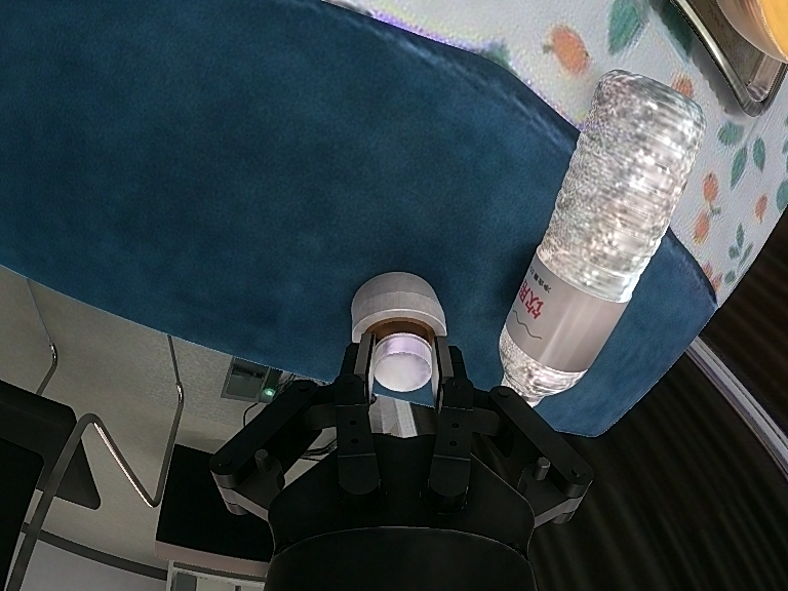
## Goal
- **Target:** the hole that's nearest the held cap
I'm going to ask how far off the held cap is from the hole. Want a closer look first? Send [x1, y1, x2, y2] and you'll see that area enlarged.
[330, 280, 460, 410]
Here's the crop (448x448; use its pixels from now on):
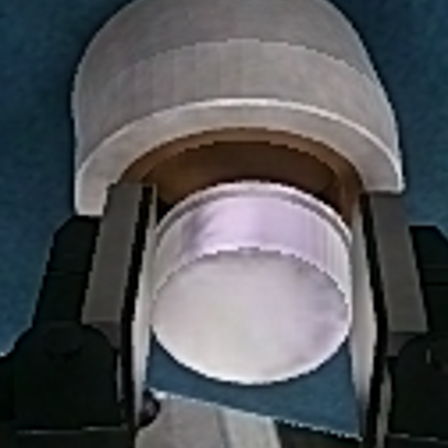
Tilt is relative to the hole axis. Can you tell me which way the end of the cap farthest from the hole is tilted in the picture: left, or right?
Left
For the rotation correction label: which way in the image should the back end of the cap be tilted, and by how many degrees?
Right, 3°
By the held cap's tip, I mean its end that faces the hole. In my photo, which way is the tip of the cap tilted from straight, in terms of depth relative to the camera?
Away from the camera
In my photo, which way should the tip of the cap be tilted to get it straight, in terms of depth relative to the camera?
Toward the camera
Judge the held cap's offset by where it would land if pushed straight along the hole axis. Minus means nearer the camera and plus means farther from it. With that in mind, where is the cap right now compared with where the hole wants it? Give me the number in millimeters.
+1.8 mm
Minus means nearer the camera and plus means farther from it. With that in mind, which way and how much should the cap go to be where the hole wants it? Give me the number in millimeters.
-1.8 mm
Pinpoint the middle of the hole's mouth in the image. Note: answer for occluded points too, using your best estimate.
(239, 203)
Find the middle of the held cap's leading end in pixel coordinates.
(252, 257)
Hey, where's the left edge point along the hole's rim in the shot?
(133, 206)
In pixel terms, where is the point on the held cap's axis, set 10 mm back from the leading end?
(251, 303)
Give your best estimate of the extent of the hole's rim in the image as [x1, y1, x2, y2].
[133, 140, 344, 258]
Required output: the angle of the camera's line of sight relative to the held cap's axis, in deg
44
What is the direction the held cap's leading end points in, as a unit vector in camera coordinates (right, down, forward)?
[0.04, -0.57, 0.82]
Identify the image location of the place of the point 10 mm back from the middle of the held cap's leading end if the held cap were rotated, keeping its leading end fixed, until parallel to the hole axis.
(254, 313)
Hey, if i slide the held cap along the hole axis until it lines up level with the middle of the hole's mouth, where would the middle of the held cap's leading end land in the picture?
(250, 209)
